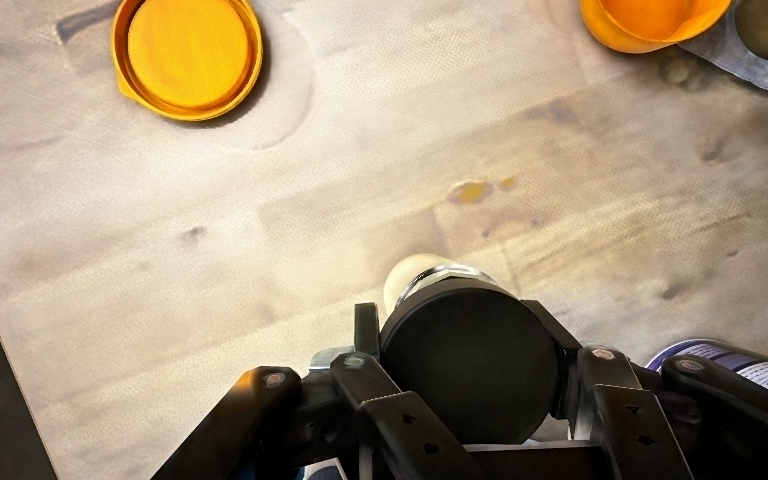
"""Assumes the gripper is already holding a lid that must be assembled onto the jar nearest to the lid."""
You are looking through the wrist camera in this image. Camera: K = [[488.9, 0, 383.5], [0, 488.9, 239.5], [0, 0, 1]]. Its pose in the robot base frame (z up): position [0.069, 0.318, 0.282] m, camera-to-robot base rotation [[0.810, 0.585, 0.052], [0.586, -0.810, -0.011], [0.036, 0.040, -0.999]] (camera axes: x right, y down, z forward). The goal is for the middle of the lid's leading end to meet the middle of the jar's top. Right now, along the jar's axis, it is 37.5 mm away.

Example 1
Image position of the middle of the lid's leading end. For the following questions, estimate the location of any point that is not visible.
(459, 361)

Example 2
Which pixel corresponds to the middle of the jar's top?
(458, 330)

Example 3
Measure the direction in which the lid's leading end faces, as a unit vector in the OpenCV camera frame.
[-0.05, -0.13, 0.99]

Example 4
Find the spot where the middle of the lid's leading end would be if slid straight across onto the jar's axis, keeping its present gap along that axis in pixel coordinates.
(481, 359)

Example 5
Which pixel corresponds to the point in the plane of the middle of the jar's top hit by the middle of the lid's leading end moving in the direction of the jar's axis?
(440, 332)

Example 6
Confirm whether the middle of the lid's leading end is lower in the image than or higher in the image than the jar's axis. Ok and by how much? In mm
Lower, 0.5 mm

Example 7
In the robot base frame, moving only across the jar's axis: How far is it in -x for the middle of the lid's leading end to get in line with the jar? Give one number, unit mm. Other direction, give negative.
-5.1

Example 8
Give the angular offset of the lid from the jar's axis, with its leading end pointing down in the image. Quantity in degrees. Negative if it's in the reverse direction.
-5

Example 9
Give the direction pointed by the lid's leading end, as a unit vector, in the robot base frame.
[-0.07, 0.06, -1.00]

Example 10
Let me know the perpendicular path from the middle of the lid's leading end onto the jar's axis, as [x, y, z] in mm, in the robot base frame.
[5.1, 4.4, 0.0]

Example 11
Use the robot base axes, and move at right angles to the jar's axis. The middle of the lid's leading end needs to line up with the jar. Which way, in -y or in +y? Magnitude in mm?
+y, 4.4 mm

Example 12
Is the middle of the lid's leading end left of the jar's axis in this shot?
Yes

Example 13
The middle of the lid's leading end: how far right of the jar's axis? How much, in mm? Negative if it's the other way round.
-6.7
